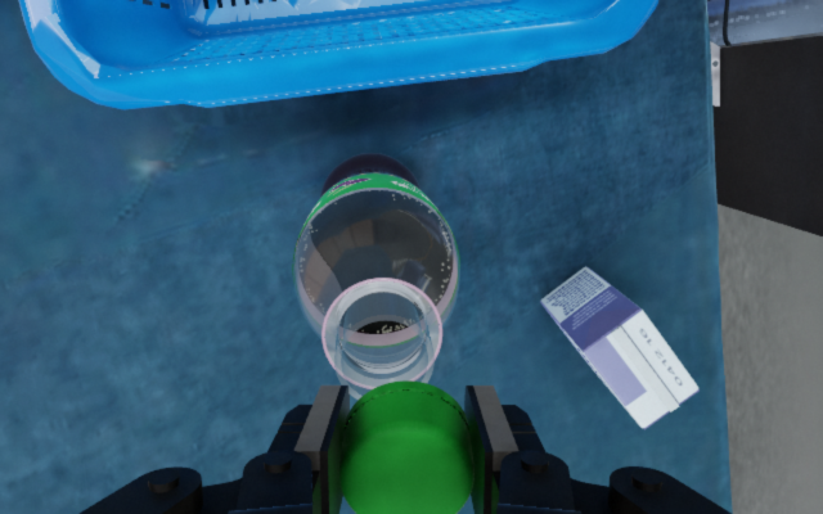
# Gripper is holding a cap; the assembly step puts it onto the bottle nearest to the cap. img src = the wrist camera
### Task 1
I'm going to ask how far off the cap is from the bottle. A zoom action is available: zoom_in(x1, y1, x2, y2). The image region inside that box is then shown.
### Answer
zoom_in(280, 184, 610, 514)
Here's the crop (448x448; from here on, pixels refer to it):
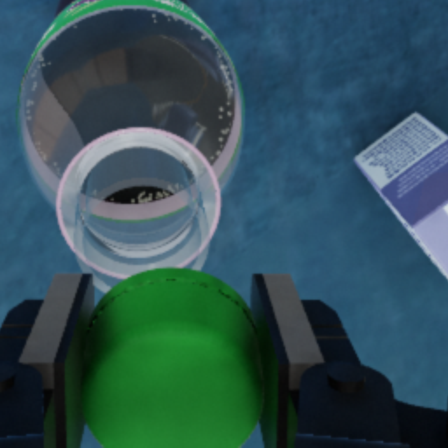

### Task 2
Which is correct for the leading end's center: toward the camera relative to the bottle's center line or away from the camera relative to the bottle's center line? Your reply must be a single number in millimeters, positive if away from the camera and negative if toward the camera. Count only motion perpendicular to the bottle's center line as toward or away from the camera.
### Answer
16.3

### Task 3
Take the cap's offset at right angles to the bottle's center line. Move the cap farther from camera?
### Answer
No

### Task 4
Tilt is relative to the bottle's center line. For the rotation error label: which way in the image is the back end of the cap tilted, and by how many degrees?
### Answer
Left, 4°

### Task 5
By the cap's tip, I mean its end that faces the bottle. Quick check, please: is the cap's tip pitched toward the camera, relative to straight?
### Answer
Yes

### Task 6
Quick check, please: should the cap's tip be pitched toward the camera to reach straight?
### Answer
No

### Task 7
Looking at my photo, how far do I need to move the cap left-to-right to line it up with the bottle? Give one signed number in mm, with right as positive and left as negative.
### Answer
-3.4 mm

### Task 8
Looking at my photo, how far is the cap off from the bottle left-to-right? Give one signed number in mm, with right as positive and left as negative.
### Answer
+3.4 mm

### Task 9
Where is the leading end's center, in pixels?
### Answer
(171, 341)

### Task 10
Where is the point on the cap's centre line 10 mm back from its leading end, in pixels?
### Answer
(172, 377)

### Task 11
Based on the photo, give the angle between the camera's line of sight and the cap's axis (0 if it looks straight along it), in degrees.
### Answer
36°

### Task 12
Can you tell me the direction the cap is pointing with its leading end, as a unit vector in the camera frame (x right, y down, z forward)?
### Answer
[-0.01, -0.34, 0.94]

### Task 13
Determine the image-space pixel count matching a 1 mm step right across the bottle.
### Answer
5.5

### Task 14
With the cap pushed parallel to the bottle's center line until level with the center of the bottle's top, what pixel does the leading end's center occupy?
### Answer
(169, 318)

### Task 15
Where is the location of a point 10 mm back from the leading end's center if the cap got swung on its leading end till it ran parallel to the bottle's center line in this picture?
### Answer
(176, 373)

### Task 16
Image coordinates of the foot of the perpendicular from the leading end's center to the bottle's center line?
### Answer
(143, 260)
